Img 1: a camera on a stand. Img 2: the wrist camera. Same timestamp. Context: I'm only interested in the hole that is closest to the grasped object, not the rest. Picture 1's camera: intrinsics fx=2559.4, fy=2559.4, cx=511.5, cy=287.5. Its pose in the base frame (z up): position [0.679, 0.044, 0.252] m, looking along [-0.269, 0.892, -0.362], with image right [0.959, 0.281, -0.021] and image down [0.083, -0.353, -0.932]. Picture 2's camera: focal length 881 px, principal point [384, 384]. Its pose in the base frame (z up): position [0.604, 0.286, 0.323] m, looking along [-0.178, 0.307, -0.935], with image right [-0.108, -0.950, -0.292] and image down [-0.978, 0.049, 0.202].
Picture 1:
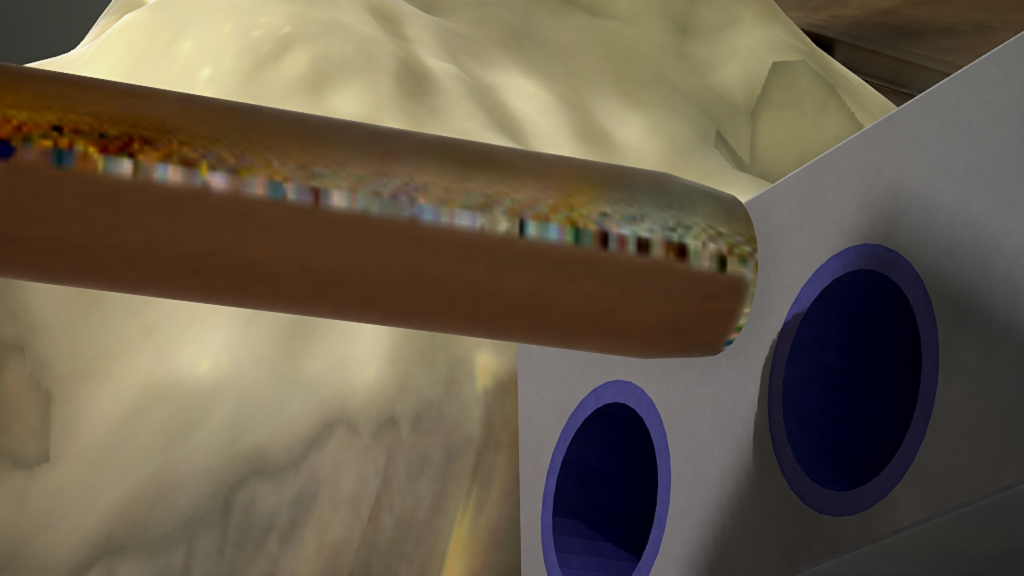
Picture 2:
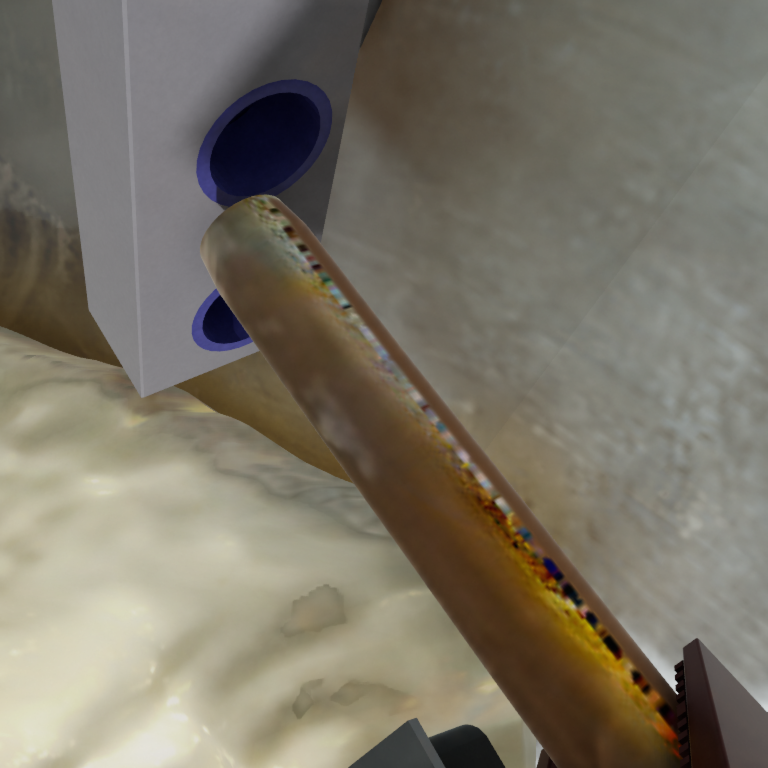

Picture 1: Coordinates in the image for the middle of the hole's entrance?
[849, 381]
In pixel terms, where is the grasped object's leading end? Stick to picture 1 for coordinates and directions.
[722, 277]
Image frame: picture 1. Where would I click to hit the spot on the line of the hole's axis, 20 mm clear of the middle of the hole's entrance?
[734, 359]
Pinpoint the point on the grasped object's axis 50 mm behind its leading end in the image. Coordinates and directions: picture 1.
[414, 235]
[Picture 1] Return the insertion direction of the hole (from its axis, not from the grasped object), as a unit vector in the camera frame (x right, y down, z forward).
[0.86, 0.17, 0.47]
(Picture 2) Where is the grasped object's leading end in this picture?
[239, 226]
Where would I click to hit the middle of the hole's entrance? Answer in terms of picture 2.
[267, 146]
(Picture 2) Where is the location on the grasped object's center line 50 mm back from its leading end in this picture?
[351, 373]
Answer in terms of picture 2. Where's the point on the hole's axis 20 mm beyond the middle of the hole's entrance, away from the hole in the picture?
[306, 197]
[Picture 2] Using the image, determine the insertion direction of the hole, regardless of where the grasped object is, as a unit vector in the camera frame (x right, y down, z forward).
[-0.55, -0.74, 0.38]
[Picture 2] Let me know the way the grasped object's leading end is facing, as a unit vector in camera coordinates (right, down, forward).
[-0.58, -0.75, 0.33]
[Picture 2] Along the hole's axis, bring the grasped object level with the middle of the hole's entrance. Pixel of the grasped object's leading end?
[210, 186]
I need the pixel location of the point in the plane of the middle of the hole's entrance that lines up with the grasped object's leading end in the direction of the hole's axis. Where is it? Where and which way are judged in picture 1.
[808, 295]
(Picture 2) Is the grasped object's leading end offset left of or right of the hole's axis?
Left
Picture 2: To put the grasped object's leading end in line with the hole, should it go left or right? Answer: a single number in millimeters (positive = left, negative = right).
-18.0
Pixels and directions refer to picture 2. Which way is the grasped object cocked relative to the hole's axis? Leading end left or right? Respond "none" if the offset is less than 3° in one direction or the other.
none
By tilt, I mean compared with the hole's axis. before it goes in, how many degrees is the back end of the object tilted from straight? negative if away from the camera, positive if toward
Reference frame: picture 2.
-3°
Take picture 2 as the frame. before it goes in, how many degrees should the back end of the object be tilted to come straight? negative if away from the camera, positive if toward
+3°
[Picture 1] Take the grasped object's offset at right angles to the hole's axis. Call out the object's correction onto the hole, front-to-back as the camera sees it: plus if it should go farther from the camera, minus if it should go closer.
-14.2 mm
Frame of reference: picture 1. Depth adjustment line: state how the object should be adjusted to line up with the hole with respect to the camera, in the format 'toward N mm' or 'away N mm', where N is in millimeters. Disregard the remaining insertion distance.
toward 14.2 mm
